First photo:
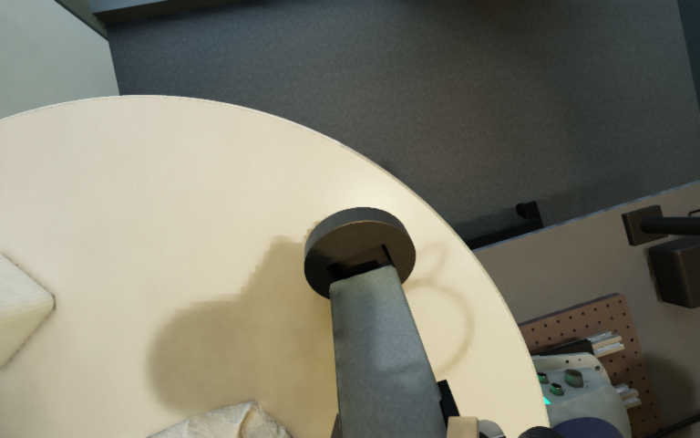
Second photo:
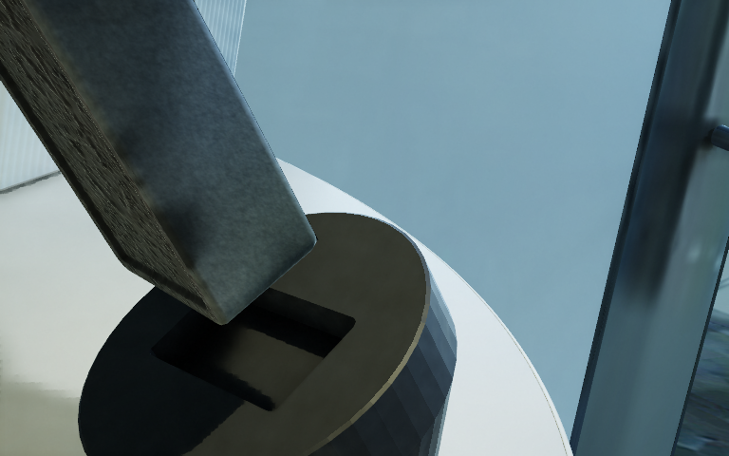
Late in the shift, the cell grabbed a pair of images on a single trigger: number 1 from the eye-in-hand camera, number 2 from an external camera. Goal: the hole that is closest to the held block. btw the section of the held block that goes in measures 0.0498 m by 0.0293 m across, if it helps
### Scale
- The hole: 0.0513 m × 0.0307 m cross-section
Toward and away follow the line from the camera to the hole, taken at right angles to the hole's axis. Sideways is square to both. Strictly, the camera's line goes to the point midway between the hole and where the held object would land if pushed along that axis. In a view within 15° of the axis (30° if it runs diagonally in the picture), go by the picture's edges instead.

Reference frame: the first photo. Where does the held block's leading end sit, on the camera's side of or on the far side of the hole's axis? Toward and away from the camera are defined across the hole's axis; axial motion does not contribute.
camera's side

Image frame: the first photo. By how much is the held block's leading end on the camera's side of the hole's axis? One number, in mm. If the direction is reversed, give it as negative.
3.7

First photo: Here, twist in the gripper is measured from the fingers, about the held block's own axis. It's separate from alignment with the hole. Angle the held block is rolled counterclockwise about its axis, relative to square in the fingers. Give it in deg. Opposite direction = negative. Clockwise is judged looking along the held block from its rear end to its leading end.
-5

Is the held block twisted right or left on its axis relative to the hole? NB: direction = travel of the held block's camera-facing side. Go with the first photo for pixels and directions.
right

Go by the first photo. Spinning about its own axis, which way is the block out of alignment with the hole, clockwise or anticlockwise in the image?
It's out clockwise.

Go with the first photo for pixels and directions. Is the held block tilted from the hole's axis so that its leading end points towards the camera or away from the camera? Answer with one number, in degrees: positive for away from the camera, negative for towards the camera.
1

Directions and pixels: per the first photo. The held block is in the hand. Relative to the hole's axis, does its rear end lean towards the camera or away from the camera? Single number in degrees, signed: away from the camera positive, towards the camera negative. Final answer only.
-1

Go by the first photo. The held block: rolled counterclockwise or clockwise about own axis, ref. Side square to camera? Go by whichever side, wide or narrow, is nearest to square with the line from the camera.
counterclockwise
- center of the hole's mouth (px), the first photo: (361,267)
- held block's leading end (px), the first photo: (366,284)
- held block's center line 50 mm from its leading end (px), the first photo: (379,348)
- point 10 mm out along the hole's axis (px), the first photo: (363,276)
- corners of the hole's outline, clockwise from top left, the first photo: (325,266), (384,243), (395,267), (340,288)
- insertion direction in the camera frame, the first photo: [-0.13, -0.57, 0.81]
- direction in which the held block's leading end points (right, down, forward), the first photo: [-0.12, -0.56, 0.82]
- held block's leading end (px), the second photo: (220,261)
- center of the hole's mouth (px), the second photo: (248,337)
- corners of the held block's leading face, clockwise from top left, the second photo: (128,273), (216,202), (321,249), (225,331)
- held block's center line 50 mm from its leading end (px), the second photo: (116,85)
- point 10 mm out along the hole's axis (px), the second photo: (230,308)
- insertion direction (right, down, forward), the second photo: [0.37, 0.74, 0.55]
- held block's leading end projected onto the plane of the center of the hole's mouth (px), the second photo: (261,328)
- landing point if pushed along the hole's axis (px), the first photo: (361,264)

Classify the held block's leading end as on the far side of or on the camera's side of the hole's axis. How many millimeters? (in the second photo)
far side, 0.1 mm
